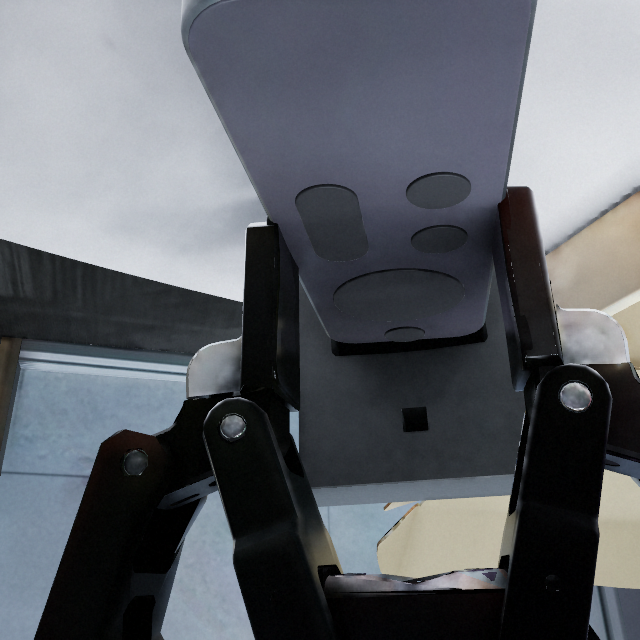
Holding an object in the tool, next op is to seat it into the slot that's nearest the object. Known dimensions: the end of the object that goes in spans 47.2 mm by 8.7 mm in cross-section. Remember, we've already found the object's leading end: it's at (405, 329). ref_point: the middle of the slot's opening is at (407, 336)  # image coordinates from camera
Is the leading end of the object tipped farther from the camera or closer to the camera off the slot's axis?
Farther

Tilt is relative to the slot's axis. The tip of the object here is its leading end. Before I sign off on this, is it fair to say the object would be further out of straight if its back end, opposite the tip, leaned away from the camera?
No

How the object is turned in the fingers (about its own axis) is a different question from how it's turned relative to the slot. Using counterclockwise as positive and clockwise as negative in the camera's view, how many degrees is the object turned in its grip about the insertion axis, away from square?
-2°

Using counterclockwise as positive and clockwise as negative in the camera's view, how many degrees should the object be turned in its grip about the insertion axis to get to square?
+2°

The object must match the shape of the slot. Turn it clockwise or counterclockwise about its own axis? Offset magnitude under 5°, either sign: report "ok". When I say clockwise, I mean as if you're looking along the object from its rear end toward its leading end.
ok

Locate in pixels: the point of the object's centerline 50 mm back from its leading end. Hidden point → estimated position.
(394, 260)

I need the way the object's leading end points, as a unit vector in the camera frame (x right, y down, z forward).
[0.17, 0.35, 0.92]

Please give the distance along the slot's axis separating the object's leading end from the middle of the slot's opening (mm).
4 mm

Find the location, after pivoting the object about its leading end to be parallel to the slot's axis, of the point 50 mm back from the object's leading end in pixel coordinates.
(390, 242)

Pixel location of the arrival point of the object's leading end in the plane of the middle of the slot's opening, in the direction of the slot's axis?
(406, 334)
